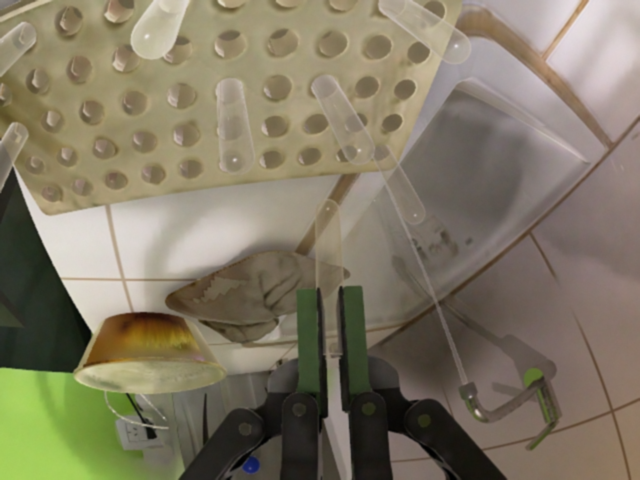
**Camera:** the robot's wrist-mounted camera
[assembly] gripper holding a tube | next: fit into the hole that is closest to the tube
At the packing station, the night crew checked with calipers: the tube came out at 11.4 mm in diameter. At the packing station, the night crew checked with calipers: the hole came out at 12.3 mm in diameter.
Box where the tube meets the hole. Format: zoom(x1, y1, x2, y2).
zoom(230, 110, 410, 290)
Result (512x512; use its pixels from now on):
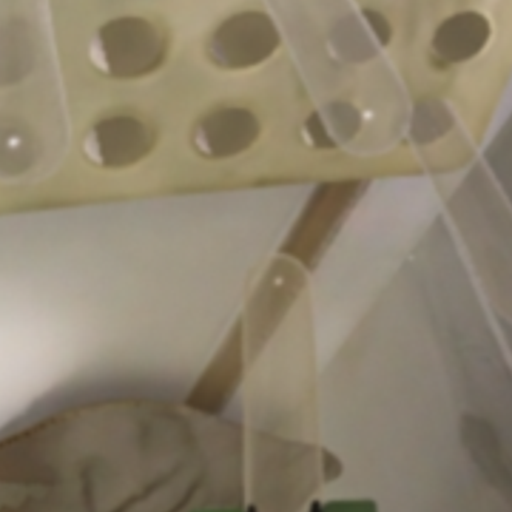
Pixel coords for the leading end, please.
(276, 260)
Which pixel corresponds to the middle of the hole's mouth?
(228, 132)
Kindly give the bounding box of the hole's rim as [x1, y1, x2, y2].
[196, 107, 259, 156]
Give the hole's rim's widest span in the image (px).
65 px
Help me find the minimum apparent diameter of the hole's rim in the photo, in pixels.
46 px
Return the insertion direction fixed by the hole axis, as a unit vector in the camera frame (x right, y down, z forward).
[-0.25, -0.81, 0.52]
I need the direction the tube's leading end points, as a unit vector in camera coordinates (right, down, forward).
[-0.01, -0.85, 0.52]
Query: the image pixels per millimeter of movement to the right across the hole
5.3
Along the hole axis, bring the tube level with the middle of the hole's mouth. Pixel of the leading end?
(230, 133)
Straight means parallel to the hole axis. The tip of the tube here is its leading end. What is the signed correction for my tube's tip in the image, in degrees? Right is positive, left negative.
-14°
